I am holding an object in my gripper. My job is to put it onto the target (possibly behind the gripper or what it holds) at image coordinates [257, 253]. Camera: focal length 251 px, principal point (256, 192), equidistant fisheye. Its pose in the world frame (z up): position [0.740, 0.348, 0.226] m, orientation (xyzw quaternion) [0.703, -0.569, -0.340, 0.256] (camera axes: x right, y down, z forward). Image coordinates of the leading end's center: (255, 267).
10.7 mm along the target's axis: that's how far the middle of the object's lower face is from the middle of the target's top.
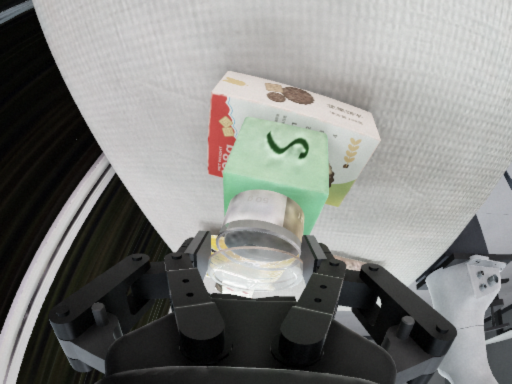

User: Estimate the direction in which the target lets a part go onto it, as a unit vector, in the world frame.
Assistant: [0.00, 0.00, -1.00]
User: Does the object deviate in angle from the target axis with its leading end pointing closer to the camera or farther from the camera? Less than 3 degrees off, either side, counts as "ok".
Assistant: ok
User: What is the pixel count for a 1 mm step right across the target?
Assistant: 1.5
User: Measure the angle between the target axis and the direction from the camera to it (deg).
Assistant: 64
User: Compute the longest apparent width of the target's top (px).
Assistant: 88
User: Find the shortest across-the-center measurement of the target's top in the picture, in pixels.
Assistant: 39
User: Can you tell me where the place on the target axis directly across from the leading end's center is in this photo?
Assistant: (254, 267)
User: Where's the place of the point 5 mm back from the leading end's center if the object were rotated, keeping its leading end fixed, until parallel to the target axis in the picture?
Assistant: (254, 274)
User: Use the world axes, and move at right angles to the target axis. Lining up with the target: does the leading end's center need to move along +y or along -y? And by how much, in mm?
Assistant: 0.6 mm +y
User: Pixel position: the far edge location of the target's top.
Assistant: (254, 269)
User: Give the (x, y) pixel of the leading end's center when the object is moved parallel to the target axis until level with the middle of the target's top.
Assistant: (258, 253)
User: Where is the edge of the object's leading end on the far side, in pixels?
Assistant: (252, 282)
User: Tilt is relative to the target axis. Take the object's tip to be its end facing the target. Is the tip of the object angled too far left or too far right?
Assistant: Too far left
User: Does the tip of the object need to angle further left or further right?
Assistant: Further right
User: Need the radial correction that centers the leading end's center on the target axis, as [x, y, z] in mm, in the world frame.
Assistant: [-0.2, 0.6, 0.0]
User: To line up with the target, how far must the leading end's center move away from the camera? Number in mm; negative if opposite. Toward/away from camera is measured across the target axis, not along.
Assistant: 0.2
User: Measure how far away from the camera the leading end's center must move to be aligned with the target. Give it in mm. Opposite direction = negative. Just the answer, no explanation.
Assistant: 0.2
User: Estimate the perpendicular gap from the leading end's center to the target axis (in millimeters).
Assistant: 0.6
